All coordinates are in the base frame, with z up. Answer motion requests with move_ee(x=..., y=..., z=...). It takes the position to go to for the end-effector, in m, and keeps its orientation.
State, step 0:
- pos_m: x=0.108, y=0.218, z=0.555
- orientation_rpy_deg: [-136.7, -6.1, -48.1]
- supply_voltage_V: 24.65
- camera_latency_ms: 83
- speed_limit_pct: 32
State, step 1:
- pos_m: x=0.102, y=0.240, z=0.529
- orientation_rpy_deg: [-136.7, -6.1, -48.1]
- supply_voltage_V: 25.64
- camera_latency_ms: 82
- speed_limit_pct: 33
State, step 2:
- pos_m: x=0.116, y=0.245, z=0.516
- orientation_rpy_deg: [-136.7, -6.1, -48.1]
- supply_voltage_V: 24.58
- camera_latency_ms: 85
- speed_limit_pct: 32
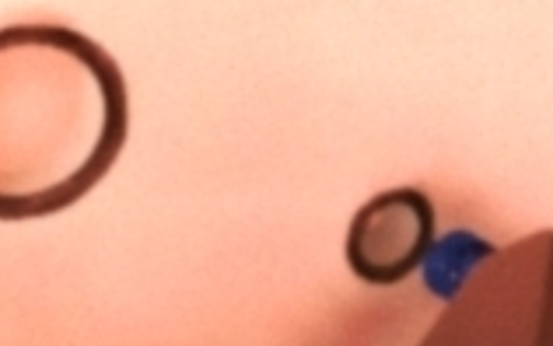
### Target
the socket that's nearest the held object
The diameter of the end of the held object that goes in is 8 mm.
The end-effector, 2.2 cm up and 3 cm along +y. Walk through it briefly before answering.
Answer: Now at x=0.116, y=0.245, z=0.516
Move by x=0.000, y=0.030, z=0.022
x: 0.116 + 0.000 = 0.116
y: 0.245 + 0.030 = 0.275
z: 0.516 + 0.022 = 0.538
Answer: move_ee(x=0.116, y=0.275, z=0.538)
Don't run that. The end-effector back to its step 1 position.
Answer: move_ee(x=0.102, y=0.240, z=0.529)
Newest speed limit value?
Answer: 32%
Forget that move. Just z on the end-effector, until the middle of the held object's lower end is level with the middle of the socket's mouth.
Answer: move_ee(x=0.116, y=0.245, z=0.497)
